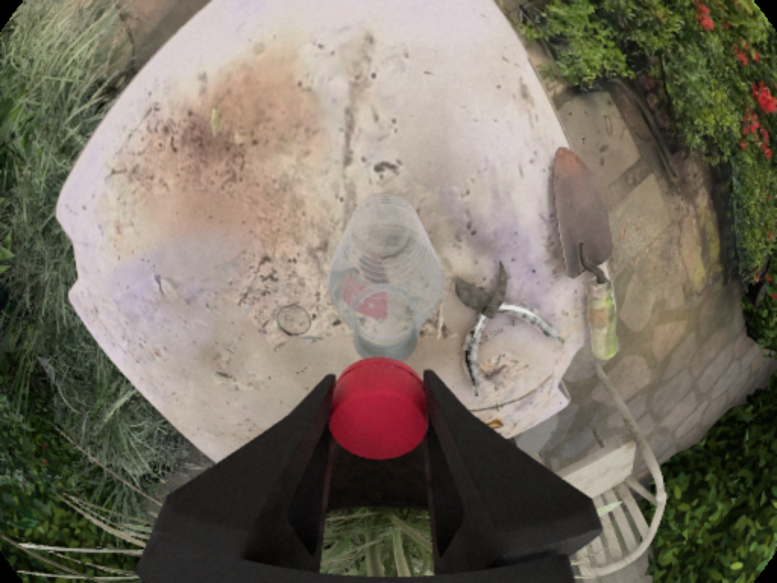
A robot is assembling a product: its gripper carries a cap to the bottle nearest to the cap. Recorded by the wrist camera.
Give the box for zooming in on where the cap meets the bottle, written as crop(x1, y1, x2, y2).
crop(270, 280, 470, 480)
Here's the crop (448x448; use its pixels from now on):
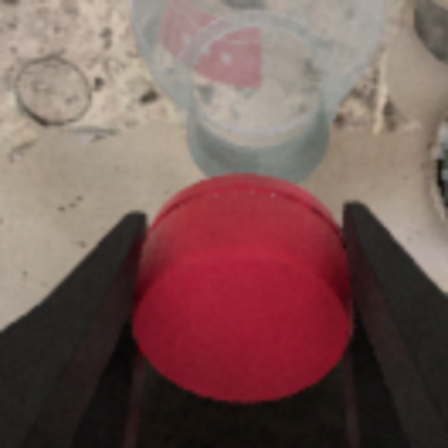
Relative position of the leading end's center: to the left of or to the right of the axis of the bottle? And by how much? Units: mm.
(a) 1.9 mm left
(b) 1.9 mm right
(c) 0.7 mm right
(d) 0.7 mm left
a
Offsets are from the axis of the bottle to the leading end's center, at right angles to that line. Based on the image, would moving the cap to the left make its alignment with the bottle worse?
Yes
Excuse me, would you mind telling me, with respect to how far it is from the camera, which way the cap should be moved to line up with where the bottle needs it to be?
Nearer the camera
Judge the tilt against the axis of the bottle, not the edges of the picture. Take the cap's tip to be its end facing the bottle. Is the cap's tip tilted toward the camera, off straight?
No.
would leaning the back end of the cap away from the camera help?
yes
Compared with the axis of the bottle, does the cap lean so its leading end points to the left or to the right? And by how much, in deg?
right, 1 deg
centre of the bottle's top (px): x=257, y=138
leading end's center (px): x=244, y=257
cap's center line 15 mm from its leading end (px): x=241, y=322
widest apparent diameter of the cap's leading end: 201 px
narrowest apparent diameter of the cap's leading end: 155 px
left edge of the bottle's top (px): x=185, y=137
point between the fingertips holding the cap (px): x=244, y=236
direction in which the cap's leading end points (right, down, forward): [0.00, -0.35, 0.94]
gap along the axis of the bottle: 20.4 mm
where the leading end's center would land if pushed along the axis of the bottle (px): x=246, y=179
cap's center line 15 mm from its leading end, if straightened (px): x=243, y=328
